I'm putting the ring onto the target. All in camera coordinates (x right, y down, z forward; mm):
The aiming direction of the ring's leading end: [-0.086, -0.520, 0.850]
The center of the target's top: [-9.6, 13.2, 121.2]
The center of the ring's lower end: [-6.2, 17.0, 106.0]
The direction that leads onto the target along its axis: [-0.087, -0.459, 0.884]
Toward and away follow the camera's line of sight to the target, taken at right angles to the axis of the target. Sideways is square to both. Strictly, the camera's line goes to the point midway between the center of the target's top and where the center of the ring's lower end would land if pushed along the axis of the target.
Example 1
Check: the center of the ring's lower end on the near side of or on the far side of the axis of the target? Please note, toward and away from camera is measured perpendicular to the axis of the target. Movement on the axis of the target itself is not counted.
Near side
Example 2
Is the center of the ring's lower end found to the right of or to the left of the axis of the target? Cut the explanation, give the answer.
Right
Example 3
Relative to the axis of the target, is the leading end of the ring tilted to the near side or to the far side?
Near side
